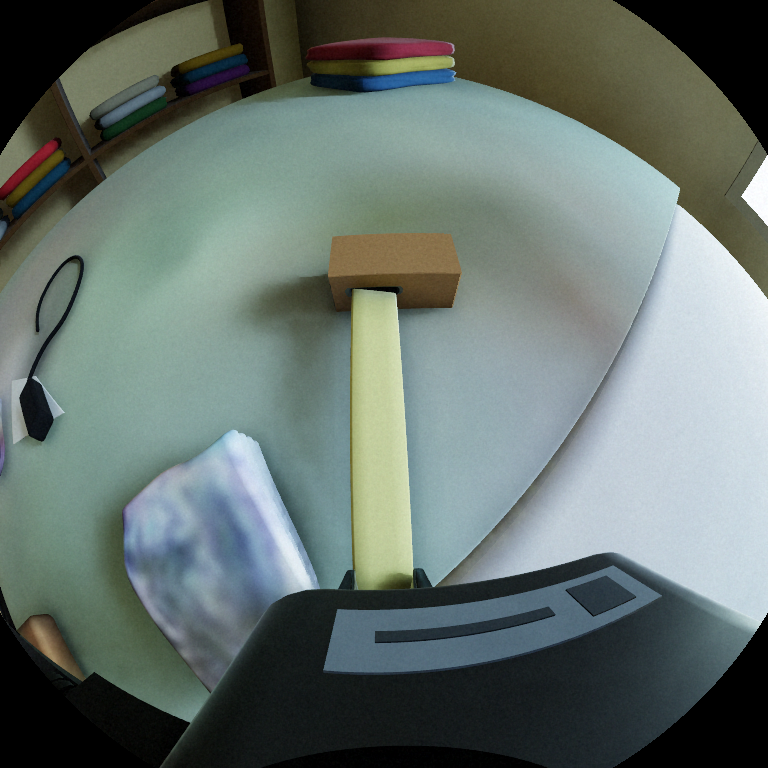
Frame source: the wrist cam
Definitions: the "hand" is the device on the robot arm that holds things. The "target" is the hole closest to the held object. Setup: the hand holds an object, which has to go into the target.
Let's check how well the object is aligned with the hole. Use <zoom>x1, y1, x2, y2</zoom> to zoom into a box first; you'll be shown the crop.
<zoom>260, 240, 450, 430</zoom>
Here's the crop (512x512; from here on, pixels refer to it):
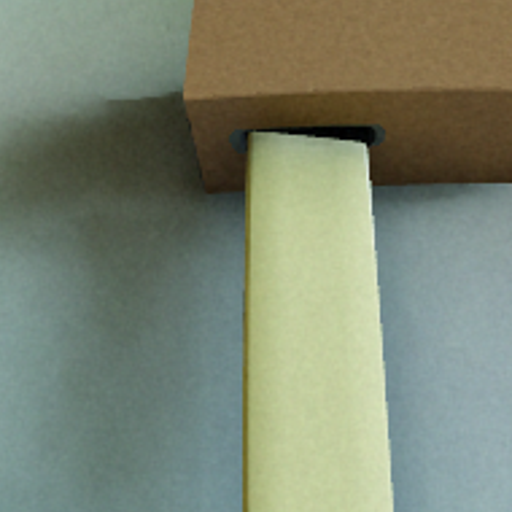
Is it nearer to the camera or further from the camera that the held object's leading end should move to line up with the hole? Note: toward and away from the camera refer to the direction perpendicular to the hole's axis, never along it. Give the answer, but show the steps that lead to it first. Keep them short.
Leading end at x=307, y=140, hole at x=307, y=138
Gap along the axis ≈ 2.3 mm
Pushed straight in, it lands at x=307, y=133
Its miss has a component of 5.0 px nearer to the camera
Scale that way ≈ 3.0 px/mm
Offset = 5.0 / 3.0 = 1.7 mm
So: Further
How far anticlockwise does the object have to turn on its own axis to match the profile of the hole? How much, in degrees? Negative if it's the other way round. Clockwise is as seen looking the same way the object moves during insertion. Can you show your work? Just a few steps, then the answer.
Across its leading end, its midline runs from x=248, y=135 to x=365, y=147
Matched to the hole, that would run from x=247, y=143 to x=367, y=138
So it's rolled about 12° clockwise
So: 12
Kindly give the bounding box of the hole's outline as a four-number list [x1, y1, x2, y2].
[237, 124, 376, 151]
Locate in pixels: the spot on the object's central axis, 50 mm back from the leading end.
x=313, y=345
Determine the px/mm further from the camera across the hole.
3.0
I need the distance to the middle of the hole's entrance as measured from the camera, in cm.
18.5 cm
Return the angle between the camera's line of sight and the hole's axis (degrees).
48 deg
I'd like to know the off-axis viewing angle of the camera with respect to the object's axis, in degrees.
49 deg
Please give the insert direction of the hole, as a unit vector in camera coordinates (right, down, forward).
[-0.04, -0.91, 0.41]
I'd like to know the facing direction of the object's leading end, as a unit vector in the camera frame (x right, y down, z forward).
[-0.04, -0.91, 0.41]
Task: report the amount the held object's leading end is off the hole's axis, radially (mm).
1.7 mm
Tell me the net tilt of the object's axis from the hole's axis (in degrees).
0 deg
